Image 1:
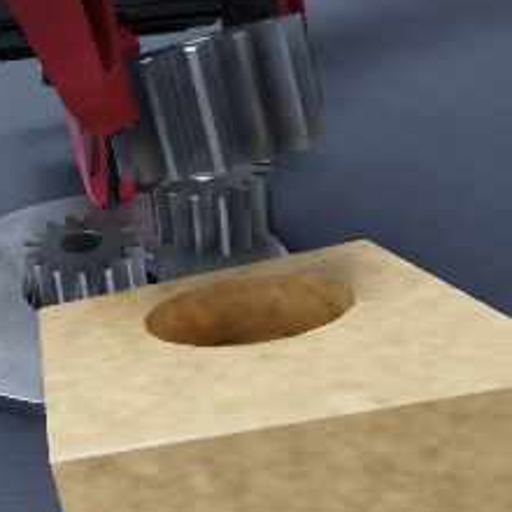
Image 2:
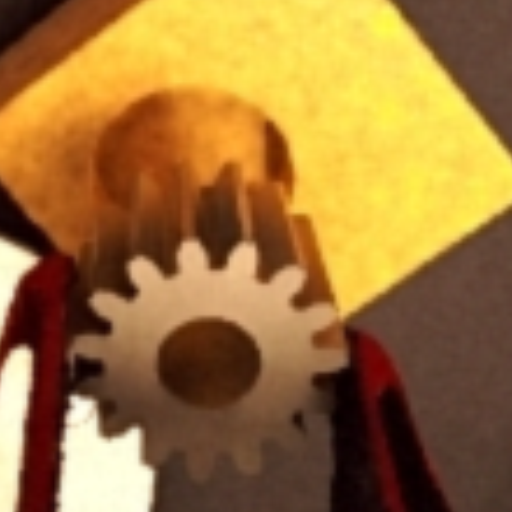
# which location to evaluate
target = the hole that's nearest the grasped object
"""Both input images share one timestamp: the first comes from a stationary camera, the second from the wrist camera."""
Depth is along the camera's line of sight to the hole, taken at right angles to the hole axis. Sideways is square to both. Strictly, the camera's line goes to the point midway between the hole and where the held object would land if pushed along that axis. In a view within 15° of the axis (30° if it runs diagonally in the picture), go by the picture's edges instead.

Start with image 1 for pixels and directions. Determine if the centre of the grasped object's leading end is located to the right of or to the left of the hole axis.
Right

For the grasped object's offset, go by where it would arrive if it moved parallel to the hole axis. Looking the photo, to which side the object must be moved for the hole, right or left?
Left

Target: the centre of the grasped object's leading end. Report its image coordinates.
(220, 155)

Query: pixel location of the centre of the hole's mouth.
(243, 308)

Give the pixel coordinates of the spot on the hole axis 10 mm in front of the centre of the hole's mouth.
(234, 266)

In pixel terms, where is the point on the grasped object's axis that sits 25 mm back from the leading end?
(192, 43)

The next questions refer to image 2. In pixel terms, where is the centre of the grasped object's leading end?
(200, 266)

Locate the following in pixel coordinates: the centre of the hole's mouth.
(191, 181)

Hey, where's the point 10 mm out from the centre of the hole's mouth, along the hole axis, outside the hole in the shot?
(193, 205)

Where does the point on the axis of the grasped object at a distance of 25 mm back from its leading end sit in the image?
(208, 362)

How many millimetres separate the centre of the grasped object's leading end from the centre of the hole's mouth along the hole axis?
35.8 mm

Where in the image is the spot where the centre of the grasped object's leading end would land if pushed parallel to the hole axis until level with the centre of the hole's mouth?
(192, 170)

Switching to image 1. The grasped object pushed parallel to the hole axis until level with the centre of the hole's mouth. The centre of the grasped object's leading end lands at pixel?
(255, 308)
